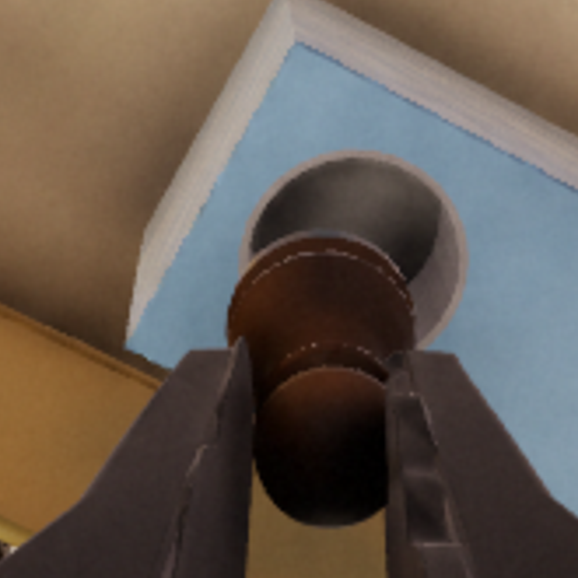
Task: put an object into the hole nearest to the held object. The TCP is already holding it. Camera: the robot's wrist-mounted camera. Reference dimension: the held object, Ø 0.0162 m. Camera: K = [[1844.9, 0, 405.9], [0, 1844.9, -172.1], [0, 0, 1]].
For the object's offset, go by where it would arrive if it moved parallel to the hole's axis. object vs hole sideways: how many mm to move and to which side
3.9 mm, right
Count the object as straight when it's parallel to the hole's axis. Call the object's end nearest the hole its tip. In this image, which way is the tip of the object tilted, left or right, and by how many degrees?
Right, 2 degrees
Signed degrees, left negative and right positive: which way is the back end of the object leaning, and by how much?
-2°
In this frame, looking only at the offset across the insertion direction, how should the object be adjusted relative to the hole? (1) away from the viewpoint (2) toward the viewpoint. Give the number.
1
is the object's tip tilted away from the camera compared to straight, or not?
no
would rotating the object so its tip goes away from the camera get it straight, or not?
yes
